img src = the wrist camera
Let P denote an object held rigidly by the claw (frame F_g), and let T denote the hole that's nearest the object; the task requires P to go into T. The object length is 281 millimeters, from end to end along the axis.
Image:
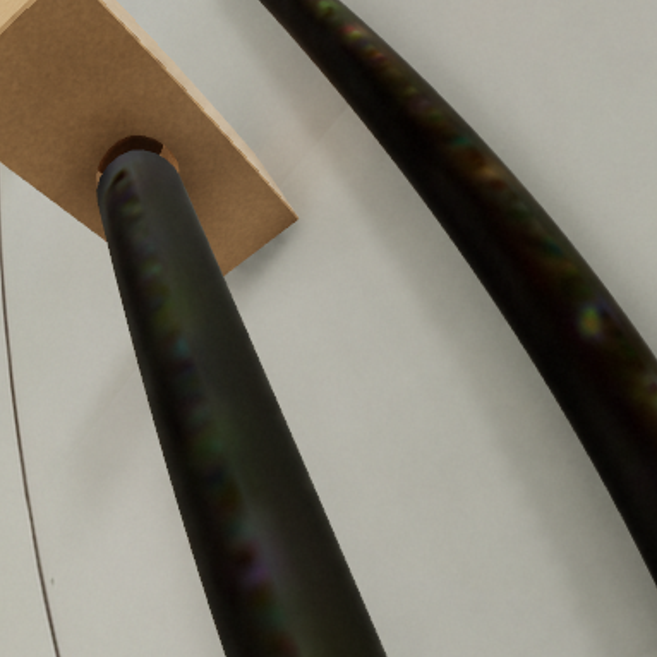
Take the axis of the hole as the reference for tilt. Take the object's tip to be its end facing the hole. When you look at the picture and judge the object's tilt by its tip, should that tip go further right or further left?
The tip should go further left.
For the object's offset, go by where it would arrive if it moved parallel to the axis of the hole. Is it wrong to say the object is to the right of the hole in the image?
Yes
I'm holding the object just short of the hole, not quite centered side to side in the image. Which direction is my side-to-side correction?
Rightward.
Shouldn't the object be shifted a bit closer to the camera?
No
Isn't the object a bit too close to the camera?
Yes
